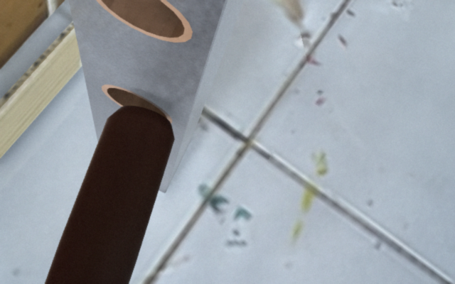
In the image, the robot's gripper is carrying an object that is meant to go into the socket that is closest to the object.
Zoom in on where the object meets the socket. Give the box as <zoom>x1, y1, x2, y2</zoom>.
<zoom>10, 34, 260, 284</zoom>
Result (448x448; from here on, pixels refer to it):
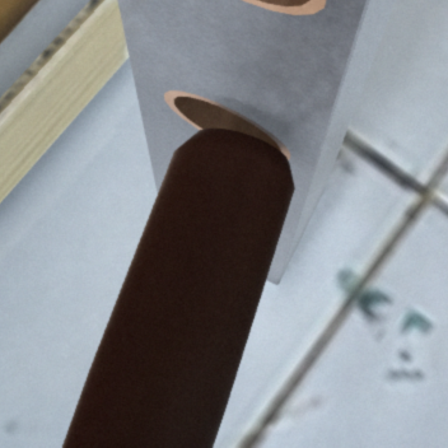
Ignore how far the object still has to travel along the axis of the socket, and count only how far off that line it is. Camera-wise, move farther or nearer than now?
Farther
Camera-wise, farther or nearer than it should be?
Nearer
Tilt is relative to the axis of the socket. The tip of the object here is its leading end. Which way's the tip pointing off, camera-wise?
Away from the camera.
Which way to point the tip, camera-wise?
Toward the camera.
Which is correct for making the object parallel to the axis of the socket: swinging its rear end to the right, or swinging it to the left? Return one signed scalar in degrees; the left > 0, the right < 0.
+7
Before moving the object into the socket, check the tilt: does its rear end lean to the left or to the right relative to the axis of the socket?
Right
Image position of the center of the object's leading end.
[241, 151]
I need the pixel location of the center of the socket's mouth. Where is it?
[227, 127]
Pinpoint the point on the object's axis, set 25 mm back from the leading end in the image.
[203, 262]
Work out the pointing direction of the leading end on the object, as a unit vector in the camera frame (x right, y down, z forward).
[0.22, -0.86, 0.46]
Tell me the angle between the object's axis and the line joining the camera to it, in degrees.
63
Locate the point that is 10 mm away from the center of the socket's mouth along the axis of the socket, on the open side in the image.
[206, 166]
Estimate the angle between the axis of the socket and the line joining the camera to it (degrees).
72
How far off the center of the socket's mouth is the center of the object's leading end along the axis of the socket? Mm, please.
7.5 mm
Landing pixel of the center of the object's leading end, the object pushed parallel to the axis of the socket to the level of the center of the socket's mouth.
[258, 120]
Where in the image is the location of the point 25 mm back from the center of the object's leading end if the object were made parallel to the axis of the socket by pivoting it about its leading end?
[184, 261]
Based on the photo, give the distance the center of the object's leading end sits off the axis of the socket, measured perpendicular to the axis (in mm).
14.1
